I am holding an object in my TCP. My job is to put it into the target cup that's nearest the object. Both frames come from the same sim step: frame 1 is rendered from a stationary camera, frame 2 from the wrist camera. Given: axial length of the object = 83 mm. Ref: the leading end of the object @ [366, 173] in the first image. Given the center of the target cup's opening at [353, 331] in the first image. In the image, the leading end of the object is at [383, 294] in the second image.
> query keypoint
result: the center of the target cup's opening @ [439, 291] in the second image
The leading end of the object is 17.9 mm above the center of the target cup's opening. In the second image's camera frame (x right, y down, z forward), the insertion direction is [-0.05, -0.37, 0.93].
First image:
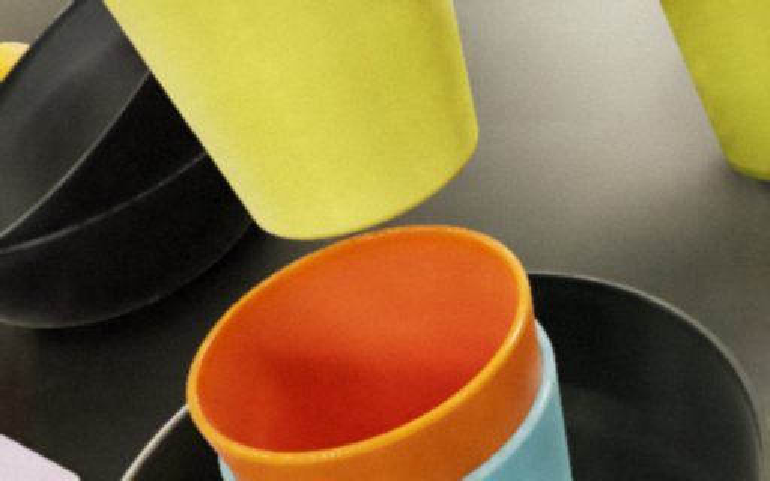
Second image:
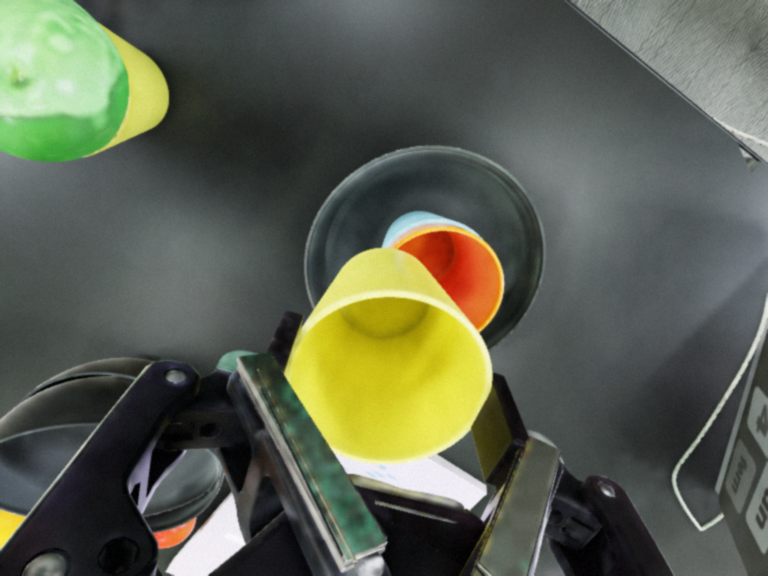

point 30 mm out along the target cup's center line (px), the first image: [305, 218]
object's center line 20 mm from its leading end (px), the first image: [334, 98]
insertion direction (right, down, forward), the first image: [0.32, 0.80, 0.51]
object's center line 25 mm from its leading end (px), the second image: [384, 315]
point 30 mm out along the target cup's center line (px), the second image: [449, 312]
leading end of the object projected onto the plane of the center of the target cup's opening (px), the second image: [382, 282]
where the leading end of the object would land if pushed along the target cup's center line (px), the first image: [390, 236]

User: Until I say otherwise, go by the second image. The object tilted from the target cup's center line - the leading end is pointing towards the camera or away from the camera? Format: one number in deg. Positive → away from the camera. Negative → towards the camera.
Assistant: -1

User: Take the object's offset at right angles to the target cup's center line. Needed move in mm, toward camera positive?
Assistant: -15.9 mm

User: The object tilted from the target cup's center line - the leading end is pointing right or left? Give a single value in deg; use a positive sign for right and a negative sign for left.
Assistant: 2

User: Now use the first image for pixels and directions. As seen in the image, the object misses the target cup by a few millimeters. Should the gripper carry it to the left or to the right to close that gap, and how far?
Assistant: To the left, 15.7 mm

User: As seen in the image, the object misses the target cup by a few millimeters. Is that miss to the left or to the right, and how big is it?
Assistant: To the right, 15.7 mm
